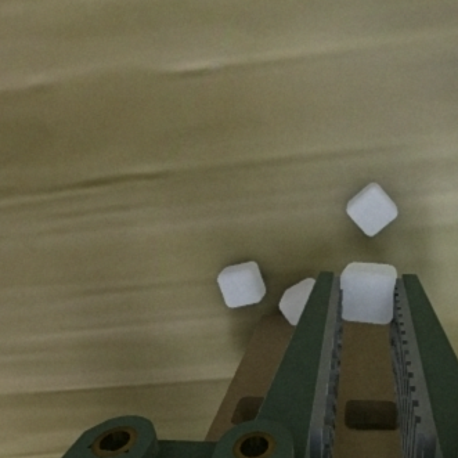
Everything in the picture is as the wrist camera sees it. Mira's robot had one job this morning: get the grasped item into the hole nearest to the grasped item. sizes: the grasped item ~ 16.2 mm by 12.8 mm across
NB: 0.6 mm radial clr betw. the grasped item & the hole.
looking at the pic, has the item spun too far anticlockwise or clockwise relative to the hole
clockwise
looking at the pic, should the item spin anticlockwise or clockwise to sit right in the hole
anticlockwise
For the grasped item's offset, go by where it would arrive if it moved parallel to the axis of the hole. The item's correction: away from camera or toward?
Toward the camera.
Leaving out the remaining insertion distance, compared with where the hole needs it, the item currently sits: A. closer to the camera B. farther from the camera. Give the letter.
B
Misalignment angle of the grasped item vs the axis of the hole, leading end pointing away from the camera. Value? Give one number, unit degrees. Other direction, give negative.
-4
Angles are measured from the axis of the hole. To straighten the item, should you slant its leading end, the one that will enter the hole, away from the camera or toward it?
away
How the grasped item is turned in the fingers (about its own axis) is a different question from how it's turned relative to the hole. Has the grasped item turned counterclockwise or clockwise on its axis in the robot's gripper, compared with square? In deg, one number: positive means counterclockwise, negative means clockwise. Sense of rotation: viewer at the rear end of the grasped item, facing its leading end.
-9
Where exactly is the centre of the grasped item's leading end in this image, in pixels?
(367, 316)
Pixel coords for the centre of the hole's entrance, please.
(371, 414)
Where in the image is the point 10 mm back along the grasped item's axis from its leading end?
(368, 286)
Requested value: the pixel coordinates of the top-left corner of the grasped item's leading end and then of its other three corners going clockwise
(346, 306), (394, 311), (390, 327), (338, 322)
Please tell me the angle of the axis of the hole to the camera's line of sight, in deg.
50
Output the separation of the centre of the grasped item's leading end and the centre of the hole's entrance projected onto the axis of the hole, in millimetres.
31.7
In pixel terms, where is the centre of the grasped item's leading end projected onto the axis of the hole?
(374, 327)
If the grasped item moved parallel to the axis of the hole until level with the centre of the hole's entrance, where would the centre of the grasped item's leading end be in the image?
(365, 400)
